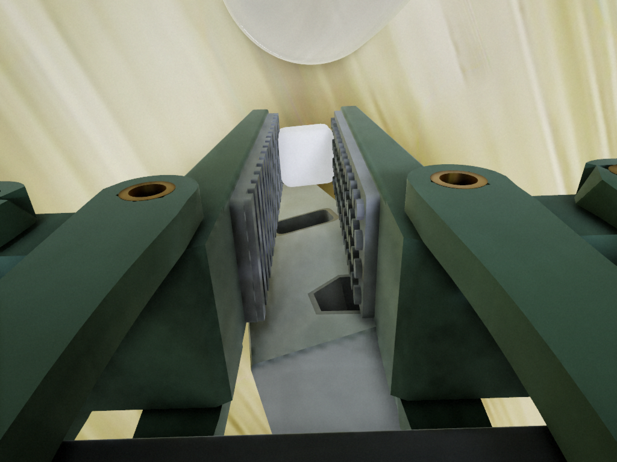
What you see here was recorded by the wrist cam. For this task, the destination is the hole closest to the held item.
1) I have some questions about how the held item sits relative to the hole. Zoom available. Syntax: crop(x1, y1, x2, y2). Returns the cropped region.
crop(250, 90, 410, 250)
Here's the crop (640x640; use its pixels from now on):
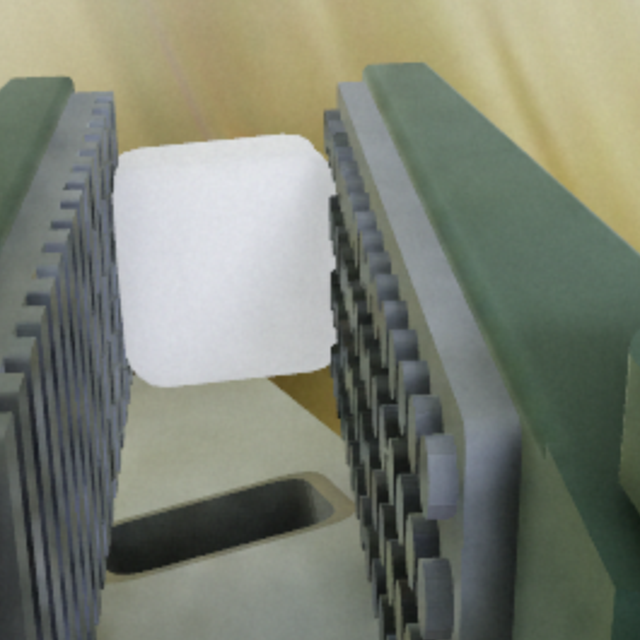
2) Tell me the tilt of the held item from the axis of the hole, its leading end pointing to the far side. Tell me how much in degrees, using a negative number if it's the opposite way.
6
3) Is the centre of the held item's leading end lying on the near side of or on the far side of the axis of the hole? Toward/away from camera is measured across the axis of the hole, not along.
Near side
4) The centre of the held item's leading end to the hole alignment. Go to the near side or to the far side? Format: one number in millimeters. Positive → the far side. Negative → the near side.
2.0
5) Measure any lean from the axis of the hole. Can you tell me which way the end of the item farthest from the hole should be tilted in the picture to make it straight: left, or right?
Left
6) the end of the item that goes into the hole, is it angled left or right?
left
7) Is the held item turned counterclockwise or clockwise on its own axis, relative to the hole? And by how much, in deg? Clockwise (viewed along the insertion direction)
5° clockwise
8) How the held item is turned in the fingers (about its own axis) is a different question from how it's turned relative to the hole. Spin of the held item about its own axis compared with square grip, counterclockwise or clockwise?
Counterclockwise
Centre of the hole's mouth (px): (211, 524)
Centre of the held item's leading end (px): (233, 364)
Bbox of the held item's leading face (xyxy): [130, 335, 340, 394]
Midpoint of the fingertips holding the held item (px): (224, 241)
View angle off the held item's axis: 73°
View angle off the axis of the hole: 74°
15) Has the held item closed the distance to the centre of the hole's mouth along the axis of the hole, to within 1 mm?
No
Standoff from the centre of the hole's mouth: 12.6 mm
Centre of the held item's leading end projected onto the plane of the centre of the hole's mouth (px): (269, 517)
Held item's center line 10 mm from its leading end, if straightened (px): (203, 235)
